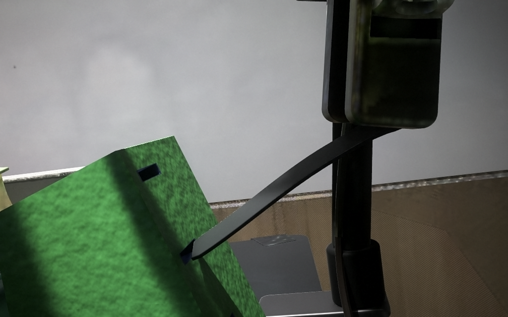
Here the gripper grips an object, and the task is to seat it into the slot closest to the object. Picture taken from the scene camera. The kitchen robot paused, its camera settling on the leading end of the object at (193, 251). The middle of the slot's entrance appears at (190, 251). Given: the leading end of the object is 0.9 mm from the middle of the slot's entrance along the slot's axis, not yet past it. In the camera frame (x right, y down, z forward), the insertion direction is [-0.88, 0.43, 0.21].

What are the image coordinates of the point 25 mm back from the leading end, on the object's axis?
(261, 205)
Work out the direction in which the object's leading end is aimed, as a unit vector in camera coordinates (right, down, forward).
[-0.81, 0.56, 0.14]
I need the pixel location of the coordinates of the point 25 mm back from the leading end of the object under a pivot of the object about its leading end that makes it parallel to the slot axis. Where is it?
(267, 217)
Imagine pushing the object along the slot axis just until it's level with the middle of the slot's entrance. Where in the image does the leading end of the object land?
(190, 252)
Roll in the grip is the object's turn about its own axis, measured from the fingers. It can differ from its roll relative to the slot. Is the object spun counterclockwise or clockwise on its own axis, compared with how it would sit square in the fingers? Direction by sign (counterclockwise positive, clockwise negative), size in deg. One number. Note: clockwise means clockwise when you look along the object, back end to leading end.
11
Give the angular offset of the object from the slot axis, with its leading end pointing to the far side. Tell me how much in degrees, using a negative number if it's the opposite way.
-2
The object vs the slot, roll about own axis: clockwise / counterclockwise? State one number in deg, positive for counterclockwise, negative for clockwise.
14
